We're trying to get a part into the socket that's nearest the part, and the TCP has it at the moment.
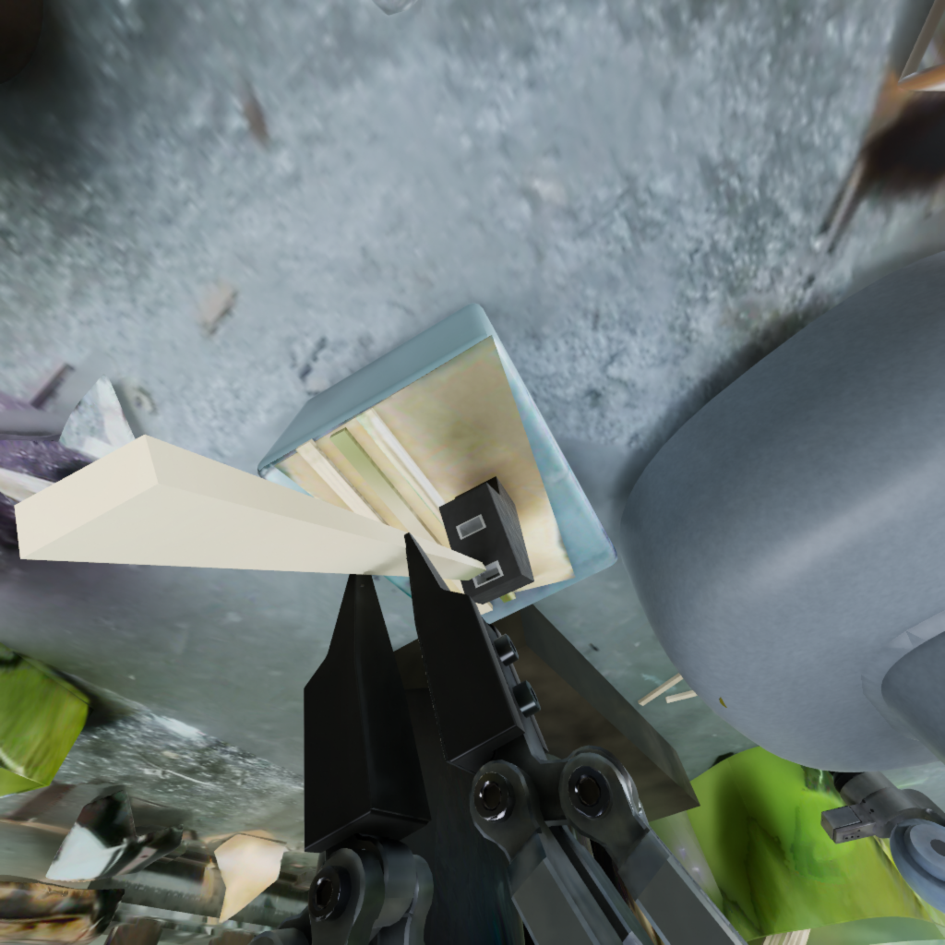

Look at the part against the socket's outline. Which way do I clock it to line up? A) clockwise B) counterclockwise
A
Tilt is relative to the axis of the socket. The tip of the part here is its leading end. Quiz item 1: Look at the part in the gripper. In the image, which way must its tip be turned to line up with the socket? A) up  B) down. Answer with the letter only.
B
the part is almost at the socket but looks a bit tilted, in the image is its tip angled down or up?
its tip is angled up.
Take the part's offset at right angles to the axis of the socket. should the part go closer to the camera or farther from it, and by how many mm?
closer to the camera, 7 mm
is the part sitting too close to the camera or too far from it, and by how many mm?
too far from the camera, 7 mm
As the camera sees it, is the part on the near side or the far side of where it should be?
the far side
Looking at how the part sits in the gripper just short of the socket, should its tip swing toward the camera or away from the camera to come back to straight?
Its tip should swing 17° toward the camera.
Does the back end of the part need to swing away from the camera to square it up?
Yes
